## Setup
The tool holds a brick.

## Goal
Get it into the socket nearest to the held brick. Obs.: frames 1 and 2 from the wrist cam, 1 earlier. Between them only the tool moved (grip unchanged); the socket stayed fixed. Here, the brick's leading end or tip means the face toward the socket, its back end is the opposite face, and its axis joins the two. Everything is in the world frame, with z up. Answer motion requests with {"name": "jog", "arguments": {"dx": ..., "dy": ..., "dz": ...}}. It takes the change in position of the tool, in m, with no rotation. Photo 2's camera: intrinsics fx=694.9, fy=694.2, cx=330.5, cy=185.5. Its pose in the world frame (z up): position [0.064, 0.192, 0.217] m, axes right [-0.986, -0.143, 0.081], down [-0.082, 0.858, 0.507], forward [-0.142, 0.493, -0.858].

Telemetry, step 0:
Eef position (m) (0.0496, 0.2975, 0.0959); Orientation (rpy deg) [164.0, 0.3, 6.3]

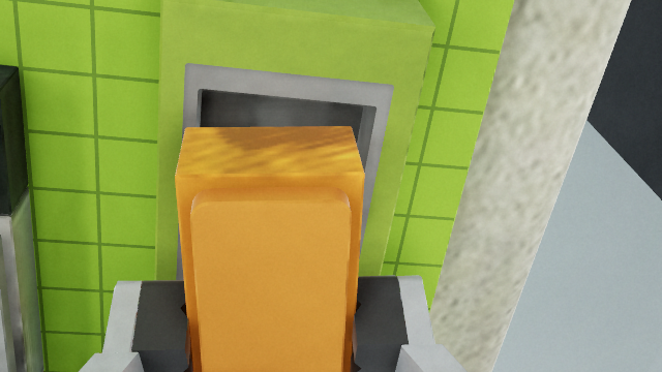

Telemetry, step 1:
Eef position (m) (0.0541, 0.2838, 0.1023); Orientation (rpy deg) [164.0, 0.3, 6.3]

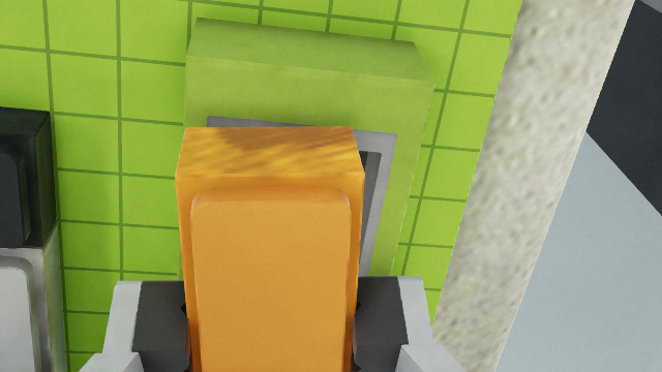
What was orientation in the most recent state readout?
[164.0, 0.3, 6.3]
